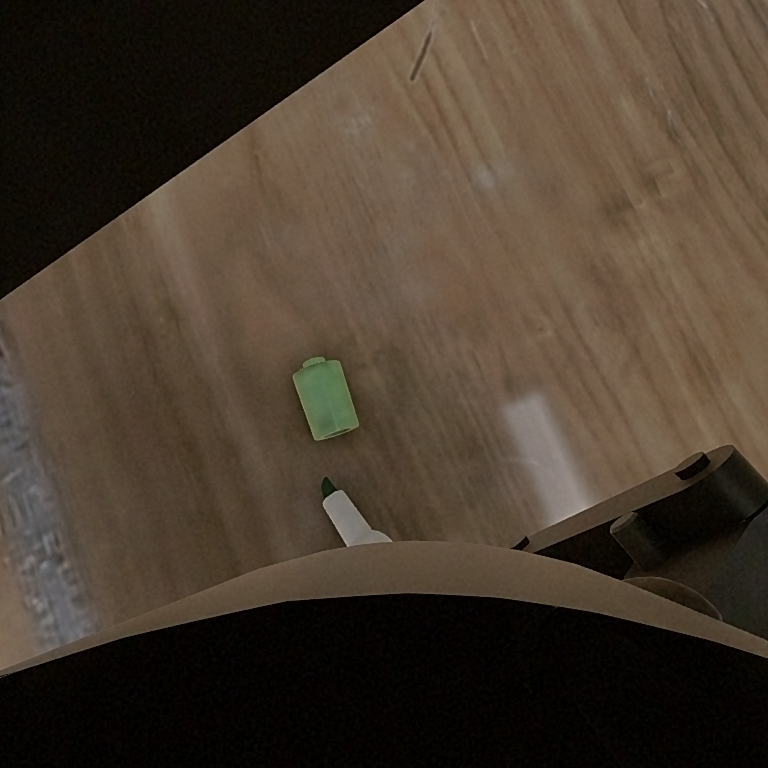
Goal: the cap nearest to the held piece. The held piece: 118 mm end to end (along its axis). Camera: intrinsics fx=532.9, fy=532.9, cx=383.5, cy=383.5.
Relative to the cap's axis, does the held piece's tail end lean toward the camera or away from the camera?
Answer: toward
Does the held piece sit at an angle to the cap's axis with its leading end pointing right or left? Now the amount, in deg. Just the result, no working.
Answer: 15.4° left
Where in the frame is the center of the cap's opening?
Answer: [337, 432]
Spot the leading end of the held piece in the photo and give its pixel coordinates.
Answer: [323, 479]
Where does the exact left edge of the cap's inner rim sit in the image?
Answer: [323, 437]
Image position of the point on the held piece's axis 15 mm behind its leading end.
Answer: [348, 516]
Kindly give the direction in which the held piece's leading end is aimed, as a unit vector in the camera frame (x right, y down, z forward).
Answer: [-0.57, -0.73, 0.37]
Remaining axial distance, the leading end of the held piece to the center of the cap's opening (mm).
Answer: 13.0 mm
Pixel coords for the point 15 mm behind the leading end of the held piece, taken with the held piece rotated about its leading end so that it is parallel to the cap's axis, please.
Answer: [337, 523]
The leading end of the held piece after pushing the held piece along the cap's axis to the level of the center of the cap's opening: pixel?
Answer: [311, 441]
